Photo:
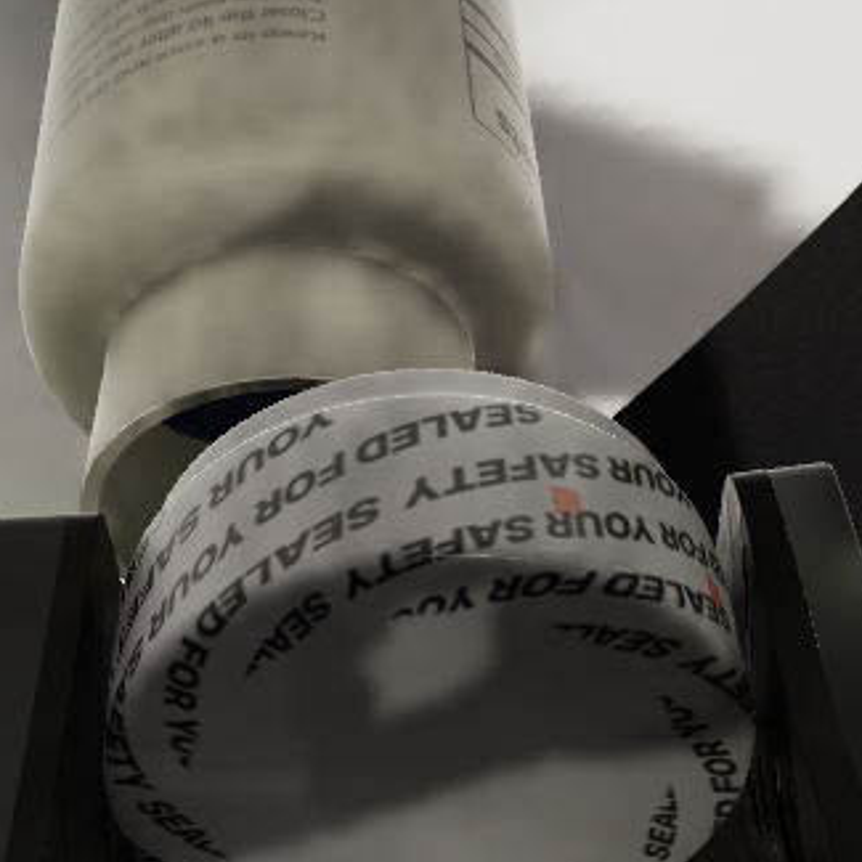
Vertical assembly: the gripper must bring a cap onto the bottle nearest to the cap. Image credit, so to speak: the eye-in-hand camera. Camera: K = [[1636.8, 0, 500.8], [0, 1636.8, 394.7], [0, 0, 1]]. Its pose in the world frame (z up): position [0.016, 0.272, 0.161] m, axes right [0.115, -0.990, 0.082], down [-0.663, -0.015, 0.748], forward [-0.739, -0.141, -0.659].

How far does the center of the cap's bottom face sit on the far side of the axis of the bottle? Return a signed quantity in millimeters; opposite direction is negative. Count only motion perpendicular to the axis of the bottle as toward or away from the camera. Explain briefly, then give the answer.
Leading end at (421, 574), bottle at (292, 517)
Gap along the axis ≈ 14.0 mm
Pushed straight on, it lands at (412, 420)
Its miss has a component of 93.6 px toward the camera
Scale that way ≈ 8.2 px/mm
Offset = 93.6 / 8.2 = 11.4 mm
So: -11.4

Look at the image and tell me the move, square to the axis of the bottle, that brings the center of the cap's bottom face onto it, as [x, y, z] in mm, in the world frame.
[-12.0, 8.6, 0.0]

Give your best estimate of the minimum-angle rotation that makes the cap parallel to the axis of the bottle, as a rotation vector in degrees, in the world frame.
[1, -9, 0]

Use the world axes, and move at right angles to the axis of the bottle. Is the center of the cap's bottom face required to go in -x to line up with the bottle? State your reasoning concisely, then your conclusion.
Move right ≈ -9.3 mm, along [0.06, -1.00, 0.00]
Move away from the camera ≈ 11.4 mm, along [-1.00, -0.06, 0.00]
x: -9.3 × 0.06 + 11.4 × -1.0 = -12.0 mm
So: yes

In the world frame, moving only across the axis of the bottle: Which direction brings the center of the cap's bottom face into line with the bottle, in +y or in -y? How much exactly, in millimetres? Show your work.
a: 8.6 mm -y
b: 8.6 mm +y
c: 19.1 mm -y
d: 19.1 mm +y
Move right ≈ -9.3 mm, along [0.06, -1.00, 0.00]
Move away from the camera ≈ 11.4 mm, along [-1.00, -0.06, 0.00]
y: -9.3 × -1.0 + 11.4 × -0.06 = 8.6 mm
So: b

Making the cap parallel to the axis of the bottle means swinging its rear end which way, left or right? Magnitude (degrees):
0°

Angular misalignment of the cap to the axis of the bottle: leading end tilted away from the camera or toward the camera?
away

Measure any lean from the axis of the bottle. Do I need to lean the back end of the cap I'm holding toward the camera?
No.

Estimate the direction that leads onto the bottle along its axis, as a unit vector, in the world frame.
[0.00, 0.00, -1.00]
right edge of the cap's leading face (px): (687, 564)
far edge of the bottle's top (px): (301, 633)
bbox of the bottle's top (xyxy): [79, 377, 500, 632]
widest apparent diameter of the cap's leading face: 542 px
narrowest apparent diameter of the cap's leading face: 377 px
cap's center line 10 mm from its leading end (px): (429, 687)
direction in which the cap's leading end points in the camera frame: [-0.09, -0.64, 0.76]
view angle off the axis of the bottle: 53°
